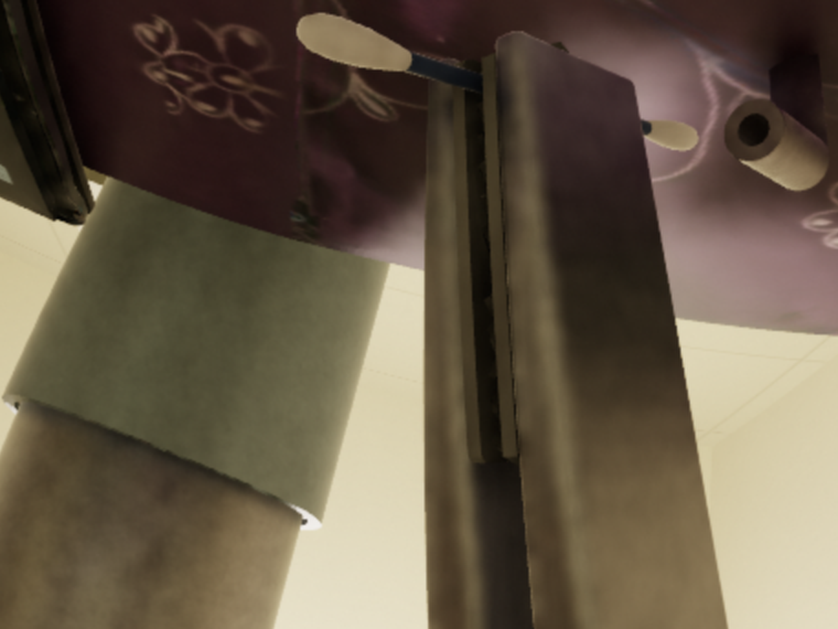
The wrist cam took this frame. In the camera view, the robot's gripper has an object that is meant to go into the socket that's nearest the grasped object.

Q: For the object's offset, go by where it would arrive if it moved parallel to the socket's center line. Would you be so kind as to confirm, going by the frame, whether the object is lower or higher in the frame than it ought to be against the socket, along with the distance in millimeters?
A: Lower, 5.6 mm

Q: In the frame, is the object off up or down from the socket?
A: down

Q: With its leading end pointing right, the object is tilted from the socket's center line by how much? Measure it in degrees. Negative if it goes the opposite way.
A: 3

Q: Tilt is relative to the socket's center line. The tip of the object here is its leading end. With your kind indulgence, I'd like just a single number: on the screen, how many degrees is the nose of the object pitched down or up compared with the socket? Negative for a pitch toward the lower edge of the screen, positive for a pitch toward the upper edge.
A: +8°

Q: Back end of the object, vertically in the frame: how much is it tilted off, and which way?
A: 8°, down

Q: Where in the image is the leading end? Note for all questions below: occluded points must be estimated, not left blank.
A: [693, 139]

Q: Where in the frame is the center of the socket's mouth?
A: [753, 129]

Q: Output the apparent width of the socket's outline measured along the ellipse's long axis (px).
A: 35 px

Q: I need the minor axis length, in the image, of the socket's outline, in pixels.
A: 29 px

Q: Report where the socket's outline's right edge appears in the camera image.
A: [769, 125]

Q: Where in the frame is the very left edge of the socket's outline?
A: [737, 133]

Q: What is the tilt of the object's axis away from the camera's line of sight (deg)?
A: 30°

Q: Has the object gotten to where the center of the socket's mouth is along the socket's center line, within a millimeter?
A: No

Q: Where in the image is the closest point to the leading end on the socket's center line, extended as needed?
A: [714, 103]

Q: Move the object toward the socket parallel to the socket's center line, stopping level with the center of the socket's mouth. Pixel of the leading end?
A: [733, 163]
